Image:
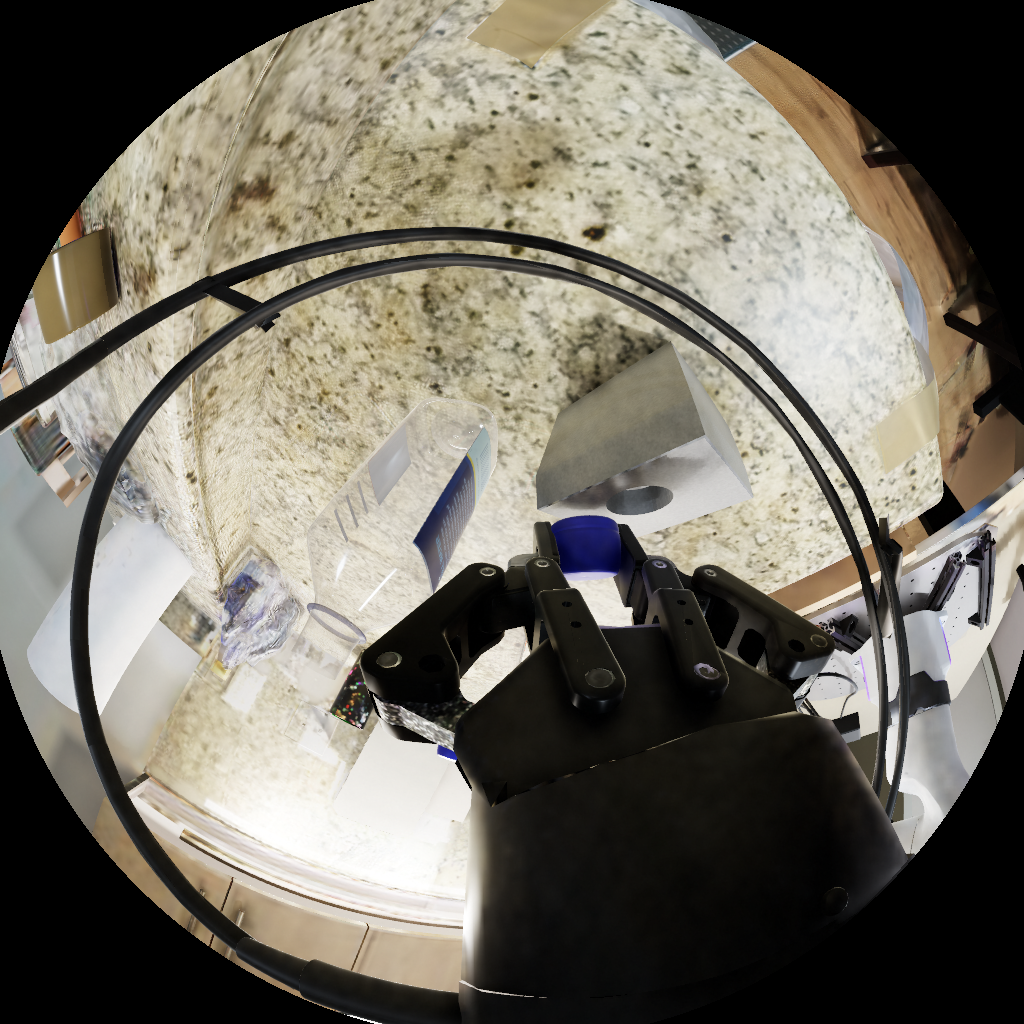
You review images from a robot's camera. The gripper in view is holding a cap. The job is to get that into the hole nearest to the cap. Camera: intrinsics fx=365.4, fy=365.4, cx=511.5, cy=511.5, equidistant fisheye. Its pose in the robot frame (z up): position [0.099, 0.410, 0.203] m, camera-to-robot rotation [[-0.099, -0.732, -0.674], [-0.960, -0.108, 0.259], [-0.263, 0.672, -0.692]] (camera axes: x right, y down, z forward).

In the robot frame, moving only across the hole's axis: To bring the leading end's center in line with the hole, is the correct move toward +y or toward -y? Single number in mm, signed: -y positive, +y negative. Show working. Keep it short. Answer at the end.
Move to the right ≈ 26.7 mm, along [0.18, -0.97, -0.15]
Move further from the camera ≈ 6.2 mm, along [-0.90, -0.10, -0.43]
y: 26.7 × -0.97 + 6.2 × -0.1 = -26.5 mm
Answer: +26.5
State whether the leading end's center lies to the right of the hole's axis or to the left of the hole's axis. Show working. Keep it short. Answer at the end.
Leading end at x=583, y=524, hole at x=640, y=501
Gap along the axis ≈ 9.9 mm
Pushed straight in, it lands at x=581, y=503
Its miss has a component of 58.0 px to the left
Scale that way ≈ 2.17 px/mm
Offset = 58.0 / 2.17 = 26.7 mm
Answer: Left
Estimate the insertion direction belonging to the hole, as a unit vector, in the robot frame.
[0.40, 0.21, -0.89]
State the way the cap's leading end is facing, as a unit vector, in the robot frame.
[0.48, 0.19, -0.86]
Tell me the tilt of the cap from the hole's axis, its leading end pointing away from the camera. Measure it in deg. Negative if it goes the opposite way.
-5
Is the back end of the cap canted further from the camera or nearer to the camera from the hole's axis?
Further
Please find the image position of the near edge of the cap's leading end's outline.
x=579, y=514
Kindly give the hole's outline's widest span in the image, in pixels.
68 px
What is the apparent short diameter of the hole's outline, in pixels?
28 px
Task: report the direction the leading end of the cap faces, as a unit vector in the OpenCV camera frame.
[-0.01, -0.95, 0.32]
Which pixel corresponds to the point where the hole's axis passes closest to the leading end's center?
x=643, y=521
